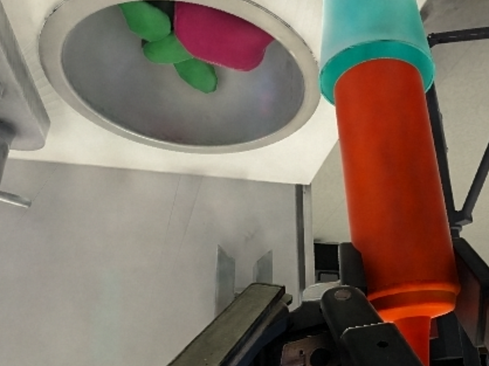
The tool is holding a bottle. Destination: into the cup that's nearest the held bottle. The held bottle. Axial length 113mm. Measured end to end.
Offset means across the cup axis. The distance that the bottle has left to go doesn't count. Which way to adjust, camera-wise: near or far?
Far.

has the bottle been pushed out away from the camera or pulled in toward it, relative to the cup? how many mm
pulled in toward the camera, 4.3 mm

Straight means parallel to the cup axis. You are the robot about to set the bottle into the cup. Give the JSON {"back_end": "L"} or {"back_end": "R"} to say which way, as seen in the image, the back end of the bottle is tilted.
{"back_end": "R"}

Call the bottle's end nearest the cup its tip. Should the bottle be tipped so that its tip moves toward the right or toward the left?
Its tip should move toward the right.
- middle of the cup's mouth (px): (376, 81)
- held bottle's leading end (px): (377, 86)
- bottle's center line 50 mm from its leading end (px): (393, 199)
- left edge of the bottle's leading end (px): (333, 93)
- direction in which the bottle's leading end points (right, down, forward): [-0.09, -0.93, 0.37]
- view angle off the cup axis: 53°
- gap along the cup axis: 5.8 mm
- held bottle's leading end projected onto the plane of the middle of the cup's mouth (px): (376, 74)
